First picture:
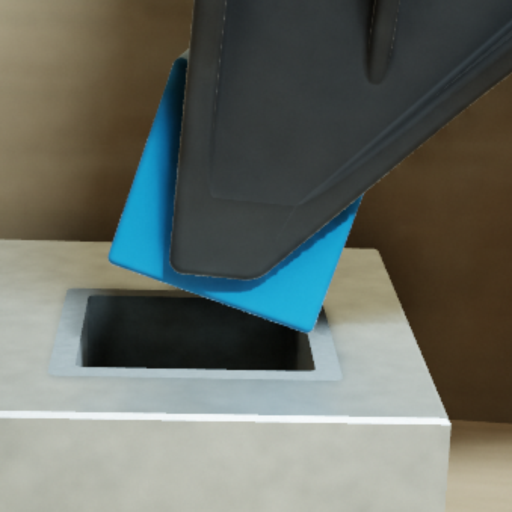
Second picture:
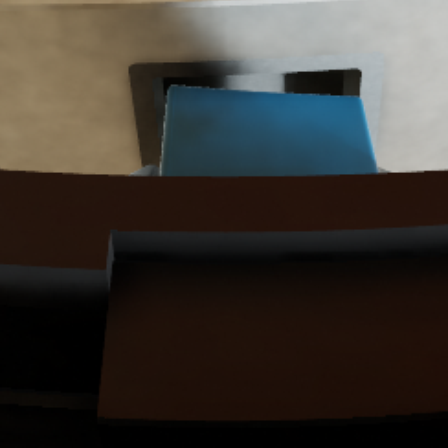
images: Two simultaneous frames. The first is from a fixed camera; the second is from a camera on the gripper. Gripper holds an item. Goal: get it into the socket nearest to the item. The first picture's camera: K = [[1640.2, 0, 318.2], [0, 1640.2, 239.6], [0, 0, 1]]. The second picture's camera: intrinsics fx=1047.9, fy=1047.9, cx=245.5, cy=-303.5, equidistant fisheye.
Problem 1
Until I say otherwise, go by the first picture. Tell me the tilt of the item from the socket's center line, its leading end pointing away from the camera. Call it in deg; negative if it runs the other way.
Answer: -1
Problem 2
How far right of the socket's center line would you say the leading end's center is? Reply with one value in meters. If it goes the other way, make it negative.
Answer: 0.003
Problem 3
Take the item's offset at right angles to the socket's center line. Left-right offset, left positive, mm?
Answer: -3 mm
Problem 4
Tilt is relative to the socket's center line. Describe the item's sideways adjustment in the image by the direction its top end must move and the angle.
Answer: Left, 17°
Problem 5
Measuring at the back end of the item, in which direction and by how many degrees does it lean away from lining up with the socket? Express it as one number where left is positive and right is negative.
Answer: -17°
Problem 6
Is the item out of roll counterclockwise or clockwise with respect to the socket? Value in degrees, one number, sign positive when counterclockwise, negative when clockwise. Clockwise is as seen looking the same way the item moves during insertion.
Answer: -7
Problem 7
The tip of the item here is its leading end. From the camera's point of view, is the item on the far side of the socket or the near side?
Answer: The far side
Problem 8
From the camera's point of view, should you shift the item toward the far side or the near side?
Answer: The near side
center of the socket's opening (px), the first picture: [195, 330]
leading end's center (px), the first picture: [218, 275]
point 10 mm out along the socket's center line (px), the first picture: [197, 264]
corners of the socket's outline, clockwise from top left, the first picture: [88, 294], [300, 299], [316, 371], [74, 366]
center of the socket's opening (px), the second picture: [258, 138]
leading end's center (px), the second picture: [256, 166]
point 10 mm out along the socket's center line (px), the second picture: [261, 185]
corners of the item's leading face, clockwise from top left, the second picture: [168, 82], [362, 94], [338, 240], [157, 230]
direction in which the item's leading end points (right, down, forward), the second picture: [-0.02, -0.17, 0.99]
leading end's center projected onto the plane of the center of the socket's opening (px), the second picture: [254, 127]
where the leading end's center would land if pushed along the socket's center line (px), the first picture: [216, 329]
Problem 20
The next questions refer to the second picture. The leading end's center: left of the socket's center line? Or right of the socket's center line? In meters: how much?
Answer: left, 0.001 m
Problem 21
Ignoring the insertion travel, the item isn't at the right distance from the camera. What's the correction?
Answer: Move it farther from the camera.
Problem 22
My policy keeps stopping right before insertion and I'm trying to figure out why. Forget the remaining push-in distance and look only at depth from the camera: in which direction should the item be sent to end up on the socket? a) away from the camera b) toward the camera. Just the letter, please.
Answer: a
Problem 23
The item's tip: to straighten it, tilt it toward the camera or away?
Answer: Toward, by 17°.
